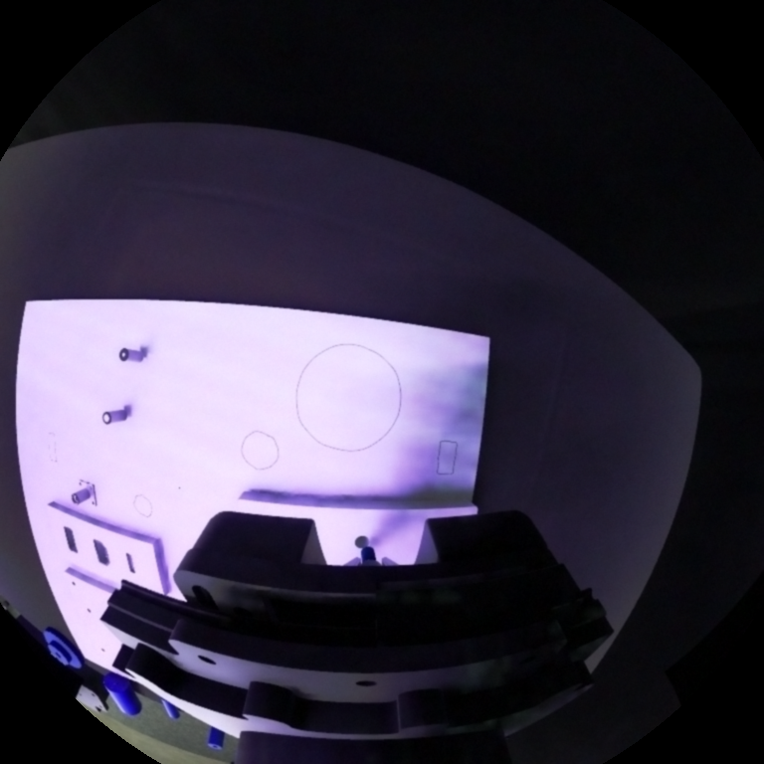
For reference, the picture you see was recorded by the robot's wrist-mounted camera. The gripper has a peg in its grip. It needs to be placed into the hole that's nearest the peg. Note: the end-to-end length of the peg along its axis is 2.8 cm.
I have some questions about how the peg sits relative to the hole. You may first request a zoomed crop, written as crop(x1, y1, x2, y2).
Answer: crop(340, 500, 440, 600)
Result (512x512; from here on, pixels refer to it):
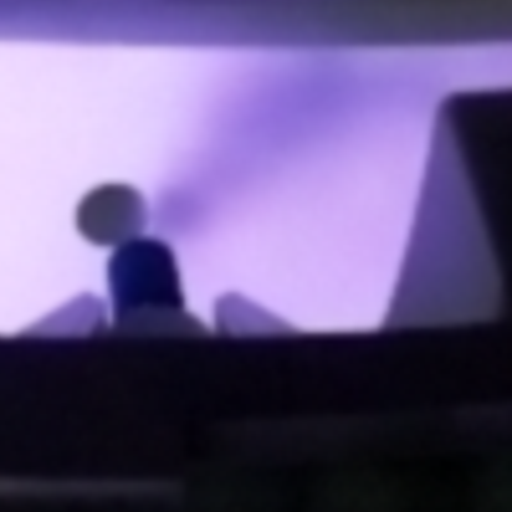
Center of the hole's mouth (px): (114, 215)
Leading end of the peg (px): (141, 264)
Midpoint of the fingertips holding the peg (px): (153, 324)
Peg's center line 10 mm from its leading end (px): (148, 306)
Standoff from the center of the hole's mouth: 7 mm
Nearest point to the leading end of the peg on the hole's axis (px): (122, 245)
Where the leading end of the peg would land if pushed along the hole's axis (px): (131, 234)
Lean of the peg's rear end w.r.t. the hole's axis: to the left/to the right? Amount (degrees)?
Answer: 4° left
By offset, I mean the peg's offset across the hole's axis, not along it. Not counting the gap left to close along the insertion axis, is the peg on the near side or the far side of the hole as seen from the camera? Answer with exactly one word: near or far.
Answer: far
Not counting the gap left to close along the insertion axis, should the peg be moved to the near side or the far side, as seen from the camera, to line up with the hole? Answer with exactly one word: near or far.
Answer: near
